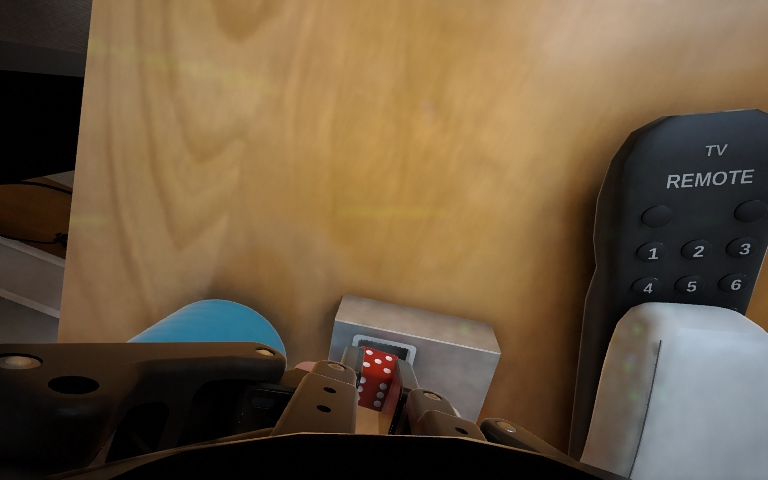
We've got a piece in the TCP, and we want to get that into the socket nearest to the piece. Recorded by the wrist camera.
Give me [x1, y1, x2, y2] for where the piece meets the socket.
[330, 320, 450, 440]
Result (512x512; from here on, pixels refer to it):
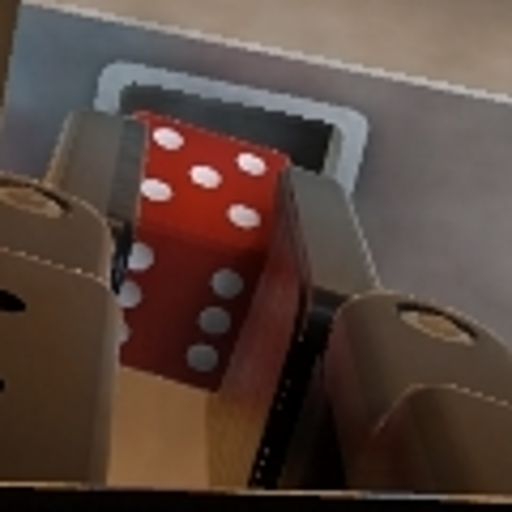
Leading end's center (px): (191, 196)
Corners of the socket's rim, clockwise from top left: (120, 79), (348, 126), (301, 307), (84, 262)
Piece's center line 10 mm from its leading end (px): (178, 266)
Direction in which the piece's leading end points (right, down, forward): [0.09, -0.27, 0.96]
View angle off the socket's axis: 38°
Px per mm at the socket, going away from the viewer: 8.8

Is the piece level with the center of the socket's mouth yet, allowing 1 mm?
No
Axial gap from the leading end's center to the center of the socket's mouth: 3 mm
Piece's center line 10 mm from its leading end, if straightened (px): (180, 272)
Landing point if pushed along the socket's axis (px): (195, 172)

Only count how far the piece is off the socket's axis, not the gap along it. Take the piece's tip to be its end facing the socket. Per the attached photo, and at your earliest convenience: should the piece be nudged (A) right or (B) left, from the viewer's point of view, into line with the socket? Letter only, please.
A

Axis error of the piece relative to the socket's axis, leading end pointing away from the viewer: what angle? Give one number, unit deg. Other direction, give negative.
+3

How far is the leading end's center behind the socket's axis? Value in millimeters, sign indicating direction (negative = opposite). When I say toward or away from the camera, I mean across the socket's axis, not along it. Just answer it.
-2

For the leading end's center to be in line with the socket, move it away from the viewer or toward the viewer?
Away

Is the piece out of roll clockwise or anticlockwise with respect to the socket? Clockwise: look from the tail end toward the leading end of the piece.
Clockwise
